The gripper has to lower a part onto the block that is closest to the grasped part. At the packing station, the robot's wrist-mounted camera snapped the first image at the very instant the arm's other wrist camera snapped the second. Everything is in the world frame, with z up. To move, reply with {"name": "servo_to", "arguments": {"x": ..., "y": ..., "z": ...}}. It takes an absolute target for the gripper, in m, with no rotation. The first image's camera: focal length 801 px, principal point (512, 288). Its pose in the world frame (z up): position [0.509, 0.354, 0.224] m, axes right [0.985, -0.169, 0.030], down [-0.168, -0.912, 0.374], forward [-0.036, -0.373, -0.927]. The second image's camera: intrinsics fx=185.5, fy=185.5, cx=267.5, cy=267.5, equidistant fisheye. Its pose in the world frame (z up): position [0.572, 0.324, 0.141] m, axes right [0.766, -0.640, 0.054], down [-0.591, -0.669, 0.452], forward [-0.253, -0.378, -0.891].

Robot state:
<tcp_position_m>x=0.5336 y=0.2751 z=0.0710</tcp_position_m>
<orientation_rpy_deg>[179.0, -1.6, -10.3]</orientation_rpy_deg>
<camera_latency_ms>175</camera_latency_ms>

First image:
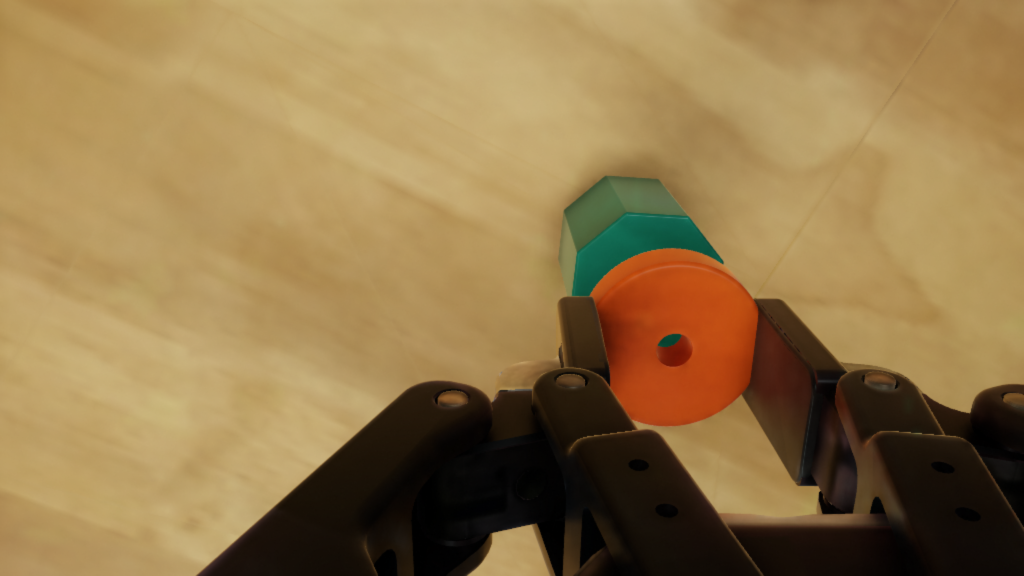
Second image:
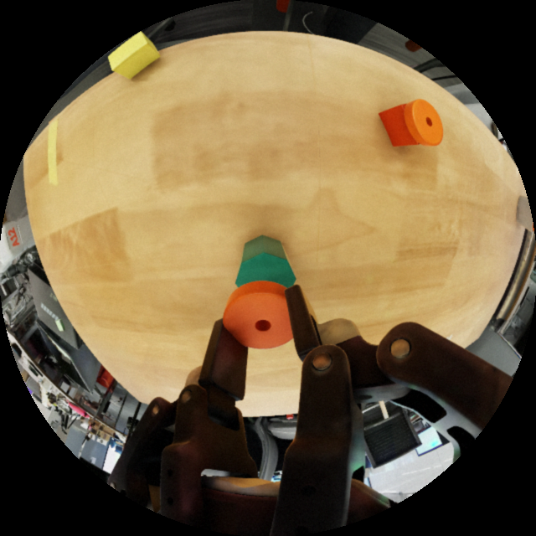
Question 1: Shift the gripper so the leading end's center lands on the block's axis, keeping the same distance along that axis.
{"name": "servo_to", "arguments": {"x": 0.5351, "y": 0.2724, "z": 0.0710}}
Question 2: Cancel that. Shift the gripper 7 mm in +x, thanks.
{"name": "servo_to", "arguments": {"x": 0.5406, "y": 0.2751, "z": 0.0710}}
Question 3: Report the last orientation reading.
[179.0, -1.6, -10.3]
